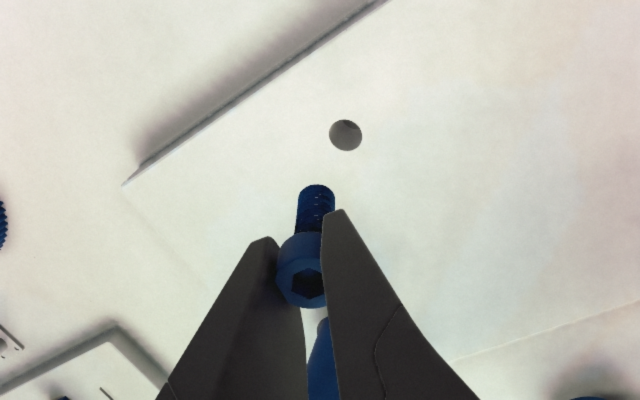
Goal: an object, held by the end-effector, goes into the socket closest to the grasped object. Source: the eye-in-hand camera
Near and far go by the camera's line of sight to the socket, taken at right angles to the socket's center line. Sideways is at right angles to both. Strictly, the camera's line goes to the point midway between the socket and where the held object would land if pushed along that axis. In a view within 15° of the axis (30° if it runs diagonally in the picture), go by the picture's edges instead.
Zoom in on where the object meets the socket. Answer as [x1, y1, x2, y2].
[180, 70, 440, 330]
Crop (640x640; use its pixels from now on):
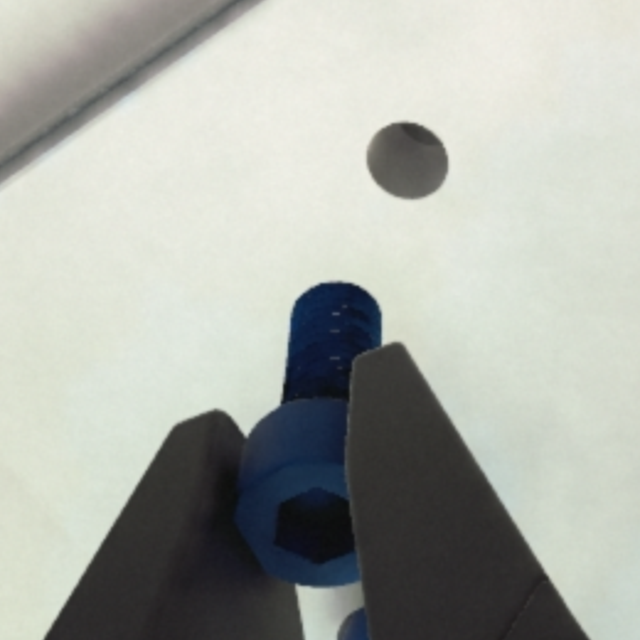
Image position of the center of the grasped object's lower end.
(336, 315)
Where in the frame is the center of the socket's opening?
(407, 161)
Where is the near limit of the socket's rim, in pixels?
(423, 127)
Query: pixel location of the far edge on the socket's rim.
(390, 193)
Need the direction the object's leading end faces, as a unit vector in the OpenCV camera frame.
[0.05, -0.55, 0.83]
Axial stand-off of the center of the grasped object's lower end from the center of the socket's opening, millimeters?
35.3 mm
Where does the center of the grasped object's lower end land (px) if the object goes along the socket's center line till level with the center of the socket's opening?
(418, 150)
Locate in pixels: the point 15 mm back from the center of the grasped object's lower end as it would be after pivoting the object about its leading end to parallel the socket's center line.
(289, 410)
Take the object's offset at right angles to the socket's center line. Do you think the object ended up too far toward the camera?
Yes
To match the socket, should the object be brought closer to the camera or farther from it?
Farther
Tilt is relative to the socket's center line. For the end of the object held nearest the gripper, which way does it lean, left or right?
right
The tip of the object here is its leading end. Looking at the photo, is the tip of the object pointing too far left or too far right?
It's pointing too far left.
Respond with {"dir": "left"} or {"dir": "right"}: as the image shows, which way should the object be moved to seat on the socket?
{"dir": "left"}
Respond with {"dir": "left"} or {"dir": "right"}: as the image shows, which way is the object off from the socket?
{"dir": "right"}
